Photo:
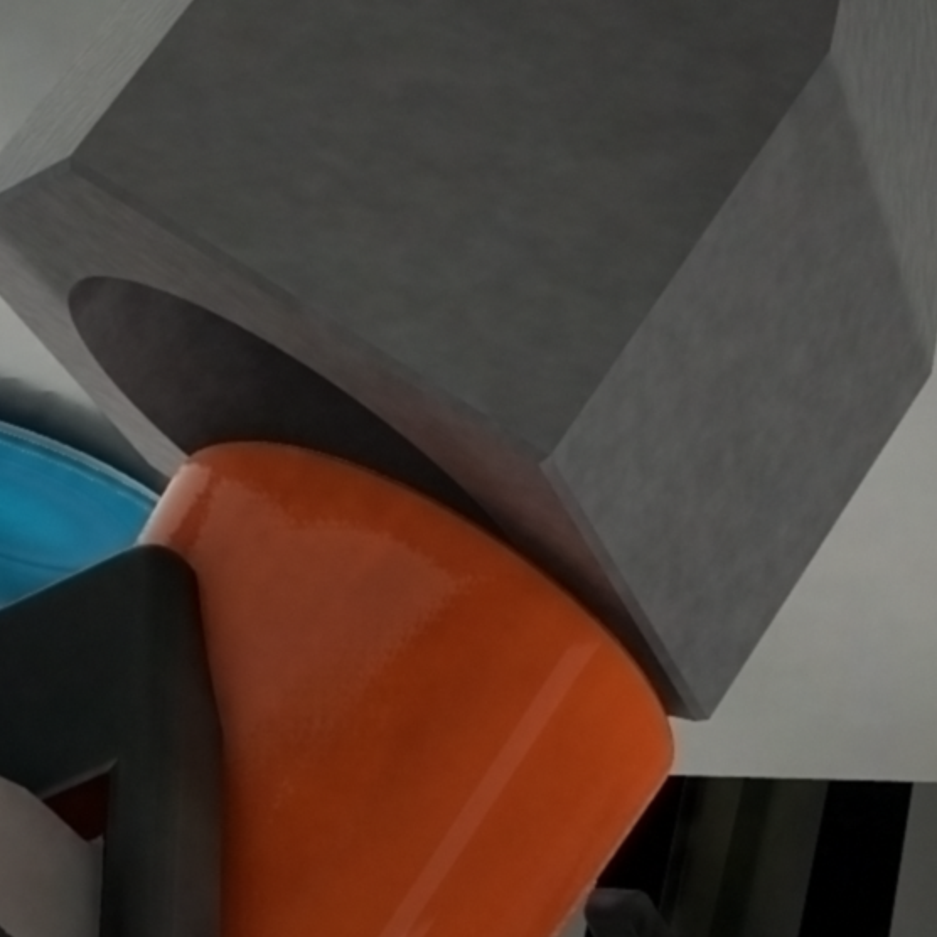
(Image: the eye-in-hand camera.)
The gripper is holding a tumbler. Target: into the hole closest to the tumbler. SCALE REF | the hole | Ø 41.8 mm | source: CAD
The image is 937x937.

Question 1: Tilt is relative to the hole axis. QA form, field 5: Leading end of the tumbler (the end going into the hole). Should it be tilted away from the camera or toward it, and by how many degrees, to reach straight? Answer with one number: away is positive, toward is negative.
-10°
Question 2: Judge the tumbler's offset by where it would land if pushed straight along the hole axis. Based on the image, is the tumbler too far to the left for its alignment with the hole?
No
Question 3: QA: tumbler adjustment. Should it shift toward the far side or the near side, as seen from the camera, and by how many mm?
Near side, 2 mm
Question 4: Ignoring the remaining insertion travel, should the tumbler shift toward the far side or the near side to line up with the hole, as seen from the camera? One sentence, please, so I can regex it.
It should shift toward the near side.
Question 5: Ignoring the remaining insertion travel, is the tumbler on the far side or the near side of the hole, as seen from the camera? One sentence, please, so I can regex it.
It is on the far side.
